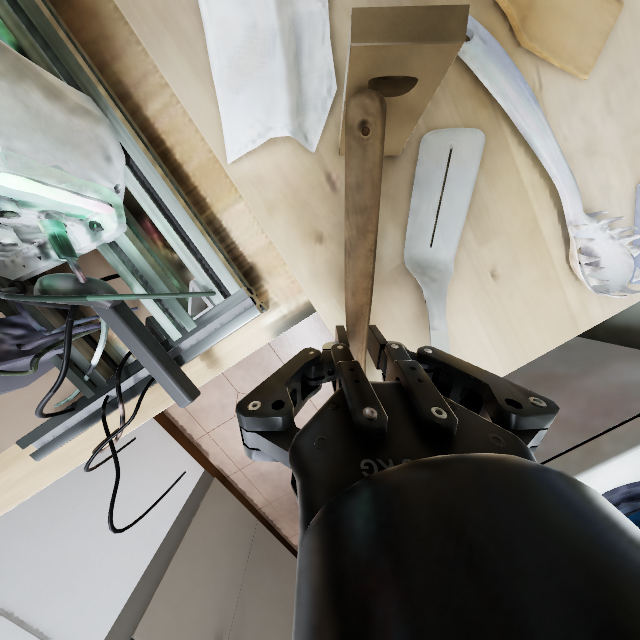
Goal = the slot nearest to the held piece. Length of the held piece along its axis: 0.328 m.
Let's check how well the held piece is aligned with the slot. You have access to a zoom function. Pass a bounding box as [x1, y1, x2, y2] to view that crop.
[230, 20, 480, 270]
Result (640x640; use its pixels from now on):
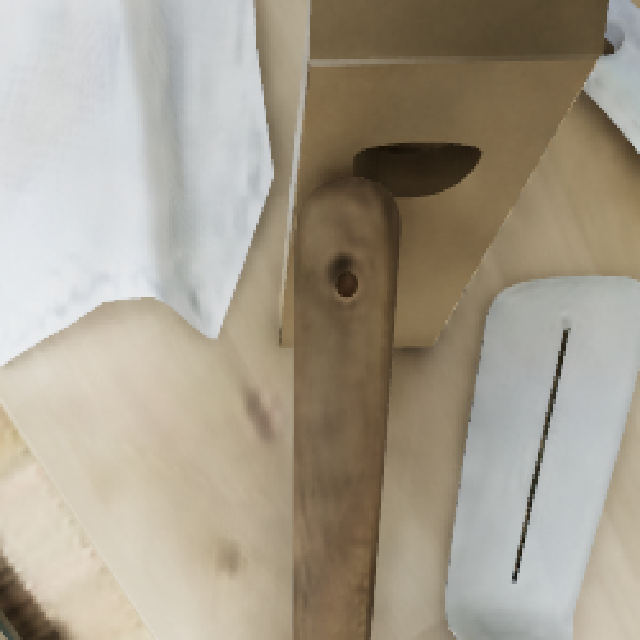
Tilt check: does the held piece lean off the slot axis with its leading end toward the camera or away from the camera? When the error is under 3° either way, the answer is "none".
none
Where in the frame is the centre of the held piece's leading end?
[347, 194]
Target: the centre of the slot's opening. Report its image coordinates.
[412, 171]
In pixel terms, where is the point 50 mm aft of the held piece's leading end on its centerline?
[339, 403]
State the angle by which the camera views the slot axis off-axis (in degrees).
52°
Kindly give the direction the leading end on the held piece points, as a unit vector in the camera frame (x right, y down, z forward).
[0.00, -0.98, -0.18]
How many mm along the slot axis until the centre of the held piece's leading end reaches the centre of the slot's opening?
2 mm
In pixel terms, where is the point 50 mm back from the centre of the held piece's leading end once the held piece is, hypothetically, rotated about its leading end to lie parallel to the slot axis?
[337, 404]
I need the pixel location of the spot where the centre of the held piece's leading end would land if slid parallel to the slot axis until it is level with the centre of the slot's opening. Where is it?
[347, 184]
